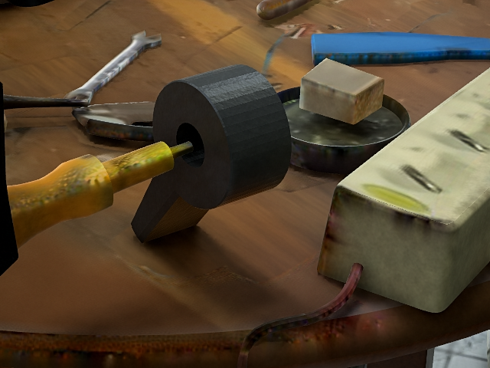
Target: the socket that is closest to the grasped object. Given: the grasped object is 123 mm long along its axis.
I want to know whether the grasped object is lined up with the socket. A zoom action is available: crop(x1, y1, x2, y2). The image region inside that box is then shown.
crop(90, 70, 240, 220)
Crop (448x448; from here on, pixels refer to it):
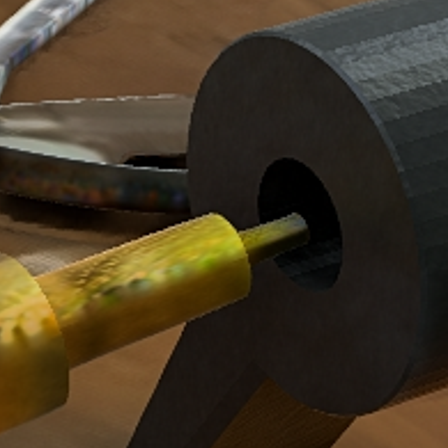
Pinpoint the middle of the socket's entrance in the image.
(299, 226)
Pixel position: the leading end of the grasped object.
(300, 228)
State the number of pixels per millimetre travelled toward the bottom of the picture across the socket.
8.1
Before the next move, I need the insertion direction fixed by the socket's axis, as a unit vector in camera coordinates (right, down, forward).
[0.78, -0.26, 0.57]
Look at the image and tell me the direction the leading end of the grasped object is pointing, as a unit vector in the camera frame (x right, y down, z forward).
[0.80, -0.32, 0.51]
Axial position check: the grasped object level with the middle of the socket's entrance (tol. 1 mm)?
yes
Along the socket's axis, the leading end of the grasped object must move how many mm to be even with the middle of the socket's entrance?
0.3 mm
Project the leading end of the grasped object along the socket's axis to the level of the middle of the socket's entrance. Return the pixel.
(302, 228)
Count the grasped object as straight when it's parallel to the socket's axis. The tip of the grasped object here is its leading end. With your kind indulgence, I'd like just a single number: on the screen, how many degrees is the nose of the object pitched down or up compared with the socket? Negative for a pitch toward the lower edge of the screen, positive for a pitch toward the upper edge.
+3°
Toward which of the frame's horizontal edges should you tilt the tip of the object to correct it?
Toward the bottom edge
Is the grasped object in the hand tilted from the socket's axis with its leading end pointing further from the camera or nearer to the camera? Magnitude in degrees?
nearer, 4°
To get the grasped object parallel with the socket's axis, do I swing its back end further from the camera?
no
